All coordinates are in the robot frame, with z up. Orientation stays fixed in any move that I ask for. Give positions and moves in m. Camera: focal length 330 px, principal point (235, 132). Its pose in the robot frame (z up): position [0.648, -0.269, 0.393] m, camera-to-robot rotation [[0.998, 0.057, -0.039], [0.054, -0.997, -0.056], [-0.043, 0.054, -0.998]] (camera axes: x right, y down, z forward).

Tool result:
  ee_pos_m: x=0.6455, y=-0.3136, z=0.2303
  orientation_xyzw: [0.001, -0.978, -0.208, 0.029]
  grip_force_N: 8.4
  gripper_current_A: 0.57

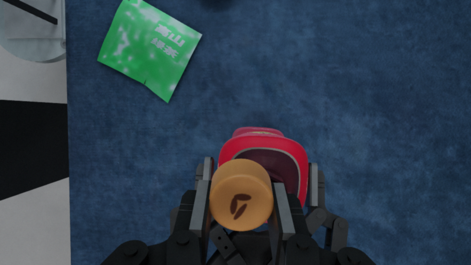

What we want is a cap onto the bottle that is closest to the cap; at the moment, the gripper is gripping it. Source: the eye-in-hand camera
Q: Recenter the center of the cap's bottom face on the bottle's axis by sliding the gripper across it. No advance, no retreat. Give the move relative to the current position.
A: x=0.0137, y=-0.0078, z=0.0000
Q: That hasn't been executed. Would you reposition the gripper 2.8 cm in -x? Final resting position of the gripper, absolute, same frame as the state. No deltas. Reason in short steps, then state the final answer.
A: Now at x=0.6455, y=-0.3136, z=0.2303
Move by x=-0.0280, y=0.0000, z=0.0000
x: 0.6455 - 0.0280 = 0.6175
y: -0.3136 + 0.0000 = -0.3136
z: 0.2303 + 0.0000 = 0.2303
Final answer: x=0.6175, y=-0.3136, z=0.2303
